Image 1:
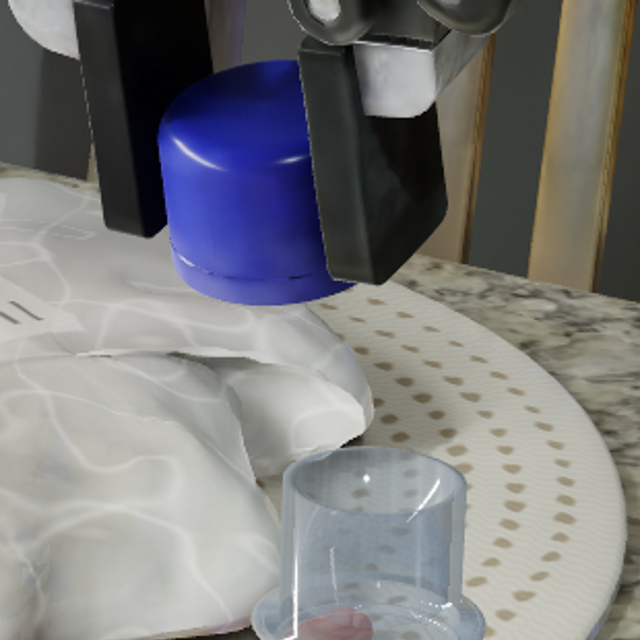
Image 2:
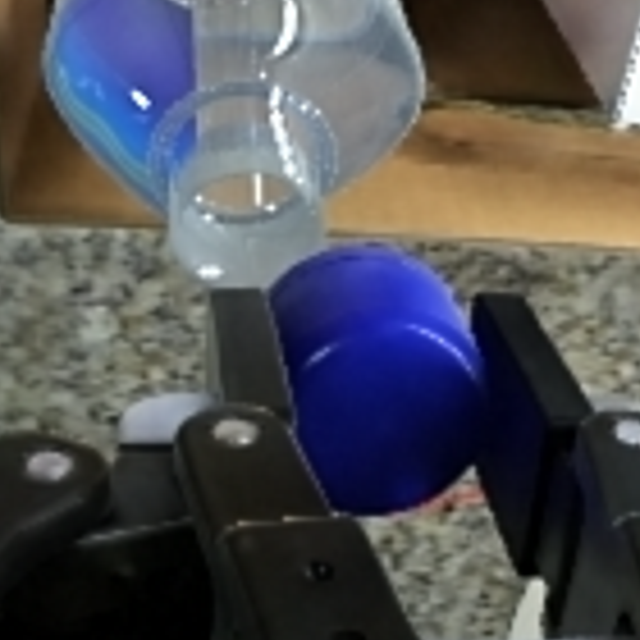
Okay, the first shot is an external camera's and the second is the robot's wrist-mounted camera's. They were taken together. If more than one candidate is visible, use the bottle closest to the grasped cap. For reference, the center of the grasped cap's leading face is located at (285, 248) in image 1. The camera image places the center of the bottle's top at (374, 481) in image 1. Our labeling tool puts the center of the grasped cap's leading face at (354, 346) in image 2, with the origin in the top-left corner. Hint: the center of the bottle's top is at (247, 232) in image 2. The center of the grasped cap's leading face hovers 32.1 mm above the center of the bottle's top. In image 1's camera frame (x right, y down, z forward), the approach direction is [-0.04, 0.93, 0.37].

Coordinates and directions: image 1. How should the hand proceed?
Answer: Tilt the grasped cap's rear end 7.9° to the right and 10.4° away from the viewer, pivoting on its leading end. Move the grasped cap 13 mm to the right and 3 mm toward the viewer. Then push it straight on.
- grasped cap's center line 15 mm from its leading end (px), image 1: (273, 151)
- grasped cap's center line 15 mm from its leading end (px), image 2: (372, 399)
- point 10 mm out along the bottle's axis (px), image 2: (250, 269)
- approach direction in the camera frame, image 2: [0.03, -0.71, 0.71]
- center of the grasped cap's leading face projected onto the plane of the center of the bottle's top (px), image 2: (333, 215)
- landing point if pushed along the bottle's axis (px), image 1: (277, 468)
